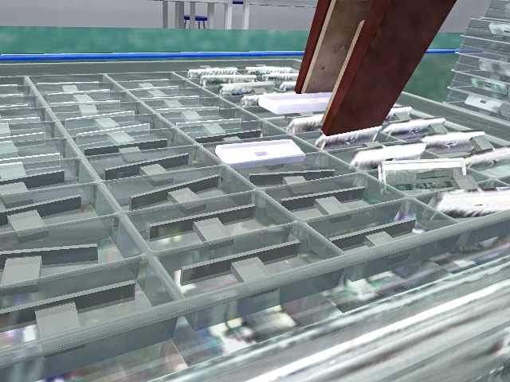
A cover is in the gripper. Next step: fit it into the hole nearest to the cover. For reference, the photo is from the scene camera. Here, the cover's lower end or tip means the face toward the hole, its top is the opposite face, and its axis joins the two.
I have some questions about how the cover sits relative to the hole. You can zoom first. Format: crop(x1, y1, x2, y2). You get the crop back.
crop(220, 40, 480, 300)
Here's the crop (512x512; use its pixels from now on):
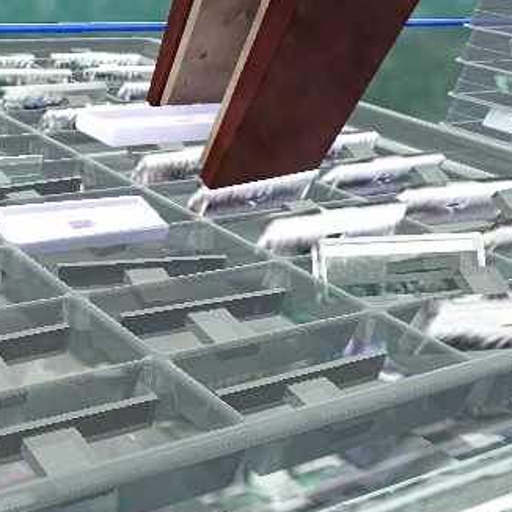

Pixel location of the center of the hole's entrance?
(147,252)

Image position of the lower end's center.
(181,132)

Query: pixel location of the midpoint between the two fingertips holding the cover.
(233,130)

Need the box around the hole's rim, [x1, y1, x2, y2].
[18, 221, 272, 291]

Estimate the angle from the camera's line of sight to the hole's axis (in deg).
69 degrees

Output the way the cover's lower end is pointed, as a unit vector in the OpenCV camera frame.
[-0.08, 0.91, 0.40]

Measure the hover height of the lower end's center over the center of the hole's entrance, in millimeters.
22 mm

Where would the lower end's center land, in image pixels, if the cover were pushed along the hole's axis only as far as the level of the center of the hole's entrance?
(166,250)

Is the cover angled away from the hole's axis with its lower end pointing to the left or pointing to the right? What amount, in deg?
0 degrees

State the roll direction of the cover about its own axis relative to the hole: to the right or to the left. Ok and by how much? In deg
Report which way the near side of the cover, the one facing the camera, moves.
Left, 1 degree

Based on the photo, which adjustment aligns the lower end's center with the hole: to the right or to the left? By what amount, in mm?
Left, 3 mm

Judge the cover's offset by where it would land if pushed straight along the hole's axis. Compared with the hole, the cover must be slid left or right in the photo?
Left

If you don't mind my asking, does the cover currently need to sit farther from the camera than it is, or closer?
closer

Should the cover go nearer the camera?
Yes
